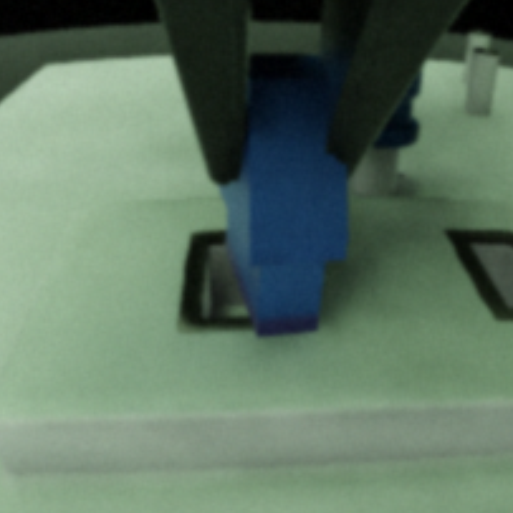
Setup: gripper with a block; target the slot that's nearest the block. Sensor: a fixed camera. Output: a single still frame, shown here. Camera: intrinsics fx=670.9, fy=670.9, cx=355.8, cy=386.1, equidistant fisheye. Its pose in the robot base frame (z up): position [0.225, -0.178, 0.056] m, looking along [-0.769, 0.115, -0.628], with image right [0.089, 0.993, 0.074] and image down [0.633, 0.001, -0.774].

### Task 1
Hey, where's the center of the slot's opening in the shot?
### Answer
(234, 273)

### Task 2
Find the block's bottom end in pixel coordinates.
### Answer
(267, 286)

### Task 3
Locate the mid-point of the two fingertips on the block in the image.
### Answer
(274, 140)

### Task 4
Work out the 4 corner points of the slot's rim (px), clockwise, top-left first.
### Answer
(206, 238), (262, 237), (267, 316), (199, 318)

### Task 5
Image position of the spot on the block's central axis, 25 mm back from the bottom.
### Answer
(284, 74)

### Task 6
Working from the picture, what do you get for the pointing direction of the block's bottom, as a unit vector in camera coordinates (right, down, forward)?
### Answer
[-0.13, 0.75, 0.65]

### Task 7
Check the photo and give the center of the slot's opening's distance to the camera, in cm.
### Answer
8.2 cm

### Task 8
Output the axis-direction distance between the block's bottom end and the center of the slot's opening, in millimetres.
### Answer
0.9 mm

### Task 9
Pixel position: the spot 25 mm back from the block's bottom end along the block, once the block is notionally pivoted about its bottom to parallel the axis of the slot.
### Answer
(271, 71)

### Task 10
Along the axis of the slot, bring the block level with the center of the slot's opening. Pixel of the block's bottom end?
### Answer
(267, 293)

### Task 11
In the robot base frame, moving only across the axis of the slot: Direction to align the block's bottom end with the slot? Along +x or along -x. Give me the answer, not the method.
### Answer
-x

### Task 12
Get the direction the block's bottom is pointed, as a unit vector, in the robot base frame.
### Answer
[-0.04, -0.05, -1.00]

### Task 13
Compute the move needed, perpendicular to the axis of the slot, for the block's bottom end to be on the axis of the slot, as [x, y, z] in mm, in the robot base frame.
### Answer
[-4.6, -4.2, 0.0]

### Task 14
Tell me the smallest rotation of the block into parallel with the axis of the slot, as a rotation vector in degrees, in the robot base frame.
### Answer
[3, -2, 0]

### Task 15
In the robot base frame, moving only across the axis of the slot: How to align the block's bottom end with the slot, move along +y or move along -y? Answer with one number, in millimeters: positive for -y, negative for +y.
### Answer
4.2

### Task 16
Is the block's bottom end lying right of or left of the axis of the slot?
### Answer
Right

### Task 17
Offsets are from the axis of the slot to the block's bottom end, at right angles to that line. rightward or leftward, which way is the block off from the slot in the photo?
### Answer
rightward

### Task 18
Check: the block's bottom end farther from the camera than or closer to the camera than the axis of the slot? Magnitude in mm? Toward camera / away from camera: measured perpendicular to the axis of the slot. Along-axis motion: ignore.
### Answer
Closer, 4.8 mm

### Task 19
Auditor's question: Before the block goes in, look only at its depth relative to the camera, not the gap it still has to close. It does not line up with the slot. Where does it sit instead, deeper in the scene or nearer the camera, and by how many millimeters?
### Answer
Nearer the camera, 4.8 mm

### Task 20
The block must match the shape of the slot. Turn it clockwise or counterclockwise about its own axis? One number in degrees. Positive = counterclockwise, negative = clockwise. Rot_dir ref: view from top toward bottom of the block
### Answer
-11

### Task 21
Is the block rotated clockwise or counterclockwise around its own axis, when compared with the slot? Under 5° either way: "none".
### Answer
Counterclockwise

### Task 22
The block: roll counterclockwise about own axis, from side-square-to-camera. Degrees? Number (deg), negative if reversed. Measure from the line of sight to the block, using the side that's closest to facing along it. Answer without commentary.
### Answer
15

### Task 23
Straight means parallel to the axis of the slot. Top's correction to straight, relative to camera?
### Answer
3° away from the camera.

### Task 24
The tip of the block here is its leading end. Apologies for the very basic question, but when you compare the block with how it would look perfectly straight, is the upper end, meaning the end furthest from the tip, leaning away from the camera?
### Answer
No
